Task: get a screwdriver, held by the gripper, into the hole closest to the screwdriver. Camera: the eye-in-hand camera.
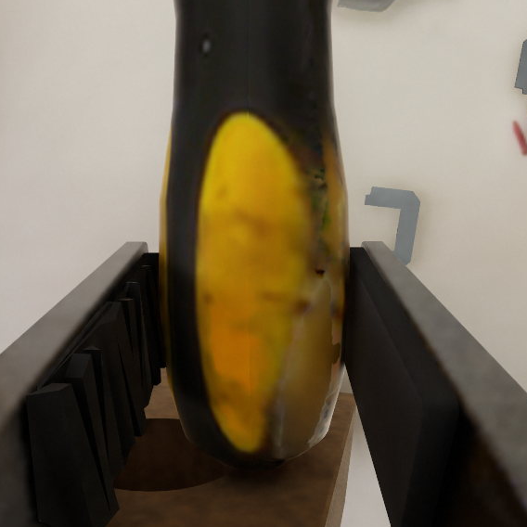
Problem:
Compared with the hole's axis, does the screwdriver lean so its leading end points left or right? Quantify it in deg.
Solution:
4° right
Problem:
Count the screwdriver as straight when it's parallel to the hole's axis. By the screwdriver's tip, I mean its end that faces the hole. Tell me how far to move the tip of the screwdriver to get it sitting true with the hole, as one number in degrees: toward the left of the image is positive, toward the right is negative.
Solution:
4°
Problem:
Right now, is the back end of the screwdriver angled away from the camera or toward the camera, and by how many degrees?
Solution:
Toward the camera, 7 degrees
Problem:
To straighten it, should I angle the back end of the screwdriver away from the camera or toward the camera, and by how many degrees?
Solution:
Away from the camera, 7 degrees
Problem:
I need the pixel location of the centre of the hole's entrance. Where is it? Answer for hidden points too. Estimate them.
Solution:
(158, 448)
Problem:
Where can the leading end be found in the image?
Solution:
(255, 450)
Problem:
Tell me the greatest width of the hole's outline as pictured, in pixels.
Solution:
177
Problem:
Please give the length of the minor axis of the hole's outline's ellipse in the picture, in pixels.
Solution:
73
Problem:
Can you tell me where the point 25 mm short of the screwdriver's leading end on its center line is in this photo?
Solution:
(256, 333)
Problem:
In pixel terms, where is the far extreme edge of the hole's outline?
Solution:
(167, 418)
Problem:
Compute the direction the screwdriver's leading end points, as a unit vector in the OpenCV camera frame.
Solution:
[-0.01, 0.95, 0.31]
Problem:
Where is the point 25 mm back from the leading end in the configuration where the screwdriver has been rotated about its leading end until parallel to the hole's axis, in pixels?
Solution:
(265, 329)
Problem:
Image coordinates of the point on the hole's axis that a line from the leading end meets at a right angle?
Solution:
(158, 444)
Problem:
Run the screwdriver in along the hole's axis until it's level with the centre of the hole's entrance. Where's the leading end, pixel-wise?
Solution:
(255, 454)
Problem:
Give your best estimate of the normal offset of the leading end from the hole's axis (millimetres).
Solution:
19.6
